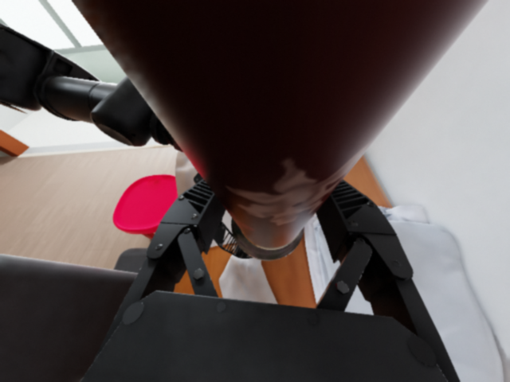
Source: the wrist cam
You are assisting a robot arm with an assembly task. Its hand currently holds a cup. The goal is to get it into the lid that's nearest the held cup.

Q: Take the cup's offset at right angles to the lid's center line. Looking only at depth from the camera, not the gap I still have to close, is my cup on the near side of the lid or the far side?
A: It's on the near side.
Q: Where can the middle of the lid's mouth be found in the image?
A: (267, 218)
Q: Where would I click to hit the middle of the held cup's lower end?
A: (270, 219)
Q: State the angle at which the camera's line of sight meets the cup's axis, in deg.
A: 22 degrees
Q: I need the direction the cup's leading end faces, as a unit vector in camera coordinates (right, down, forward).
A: [0.08, 0.53, 0.85]
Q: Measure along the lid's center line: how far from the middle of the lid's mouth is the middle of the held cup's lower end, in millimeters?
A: Hard to tell from this far: about 10 to 30 mm. A closer look would help.
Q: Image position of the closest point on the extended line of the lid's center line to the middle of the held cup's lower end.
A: (267, 212)
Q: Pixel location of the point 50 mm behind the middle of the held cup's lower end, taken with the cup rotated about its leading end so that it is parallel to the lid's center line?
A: (270, 195)
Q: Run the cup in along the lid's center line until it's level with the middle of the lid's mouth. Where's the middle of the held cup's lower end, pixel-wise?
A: (270, 225)
